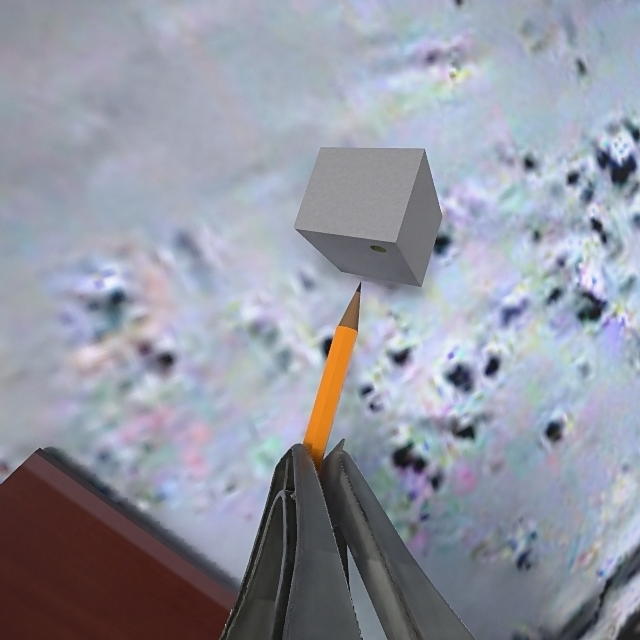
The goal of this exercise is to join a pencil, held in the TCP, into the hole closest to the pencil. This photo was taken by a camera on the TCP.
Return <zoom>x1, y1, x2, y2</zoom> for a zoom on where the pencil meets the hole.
<zoom>260, 190, 450, 380</zoom>
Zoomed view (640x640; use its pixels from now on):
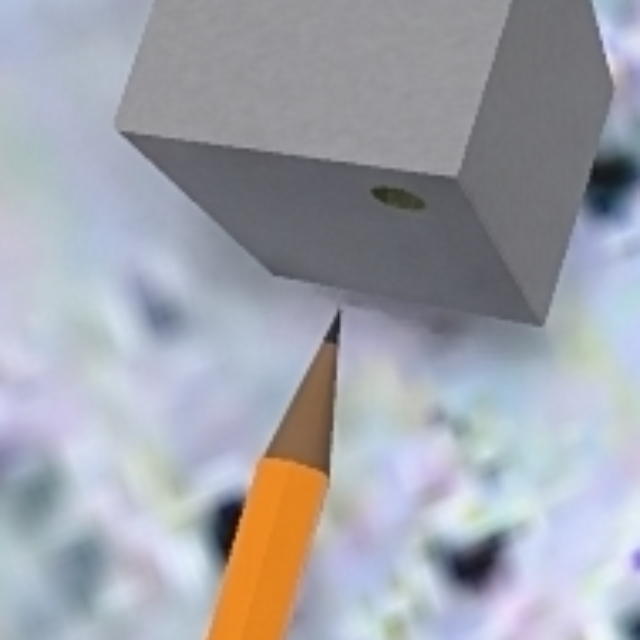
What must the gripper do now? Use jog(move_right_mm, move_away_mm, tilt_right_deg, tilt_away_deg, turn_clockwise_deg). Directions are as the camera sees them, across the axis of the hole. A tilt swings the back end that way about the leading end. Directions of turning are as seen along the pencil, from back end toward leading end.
jog(2.3, 4.8, -2, 5, 0)
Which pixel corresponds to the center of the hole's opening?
[398, 198]
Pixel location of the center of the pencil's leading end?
[340, 307]
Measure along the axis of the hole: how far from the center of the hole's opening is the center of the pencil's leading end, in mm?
14.0 mm
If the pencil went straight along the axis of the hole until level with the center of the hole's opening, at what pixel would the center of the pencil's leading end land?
[381, 177]
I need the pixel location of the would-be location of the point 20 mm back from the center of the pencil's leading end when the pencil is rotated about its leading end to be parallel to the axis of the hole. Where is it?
[279, 499]
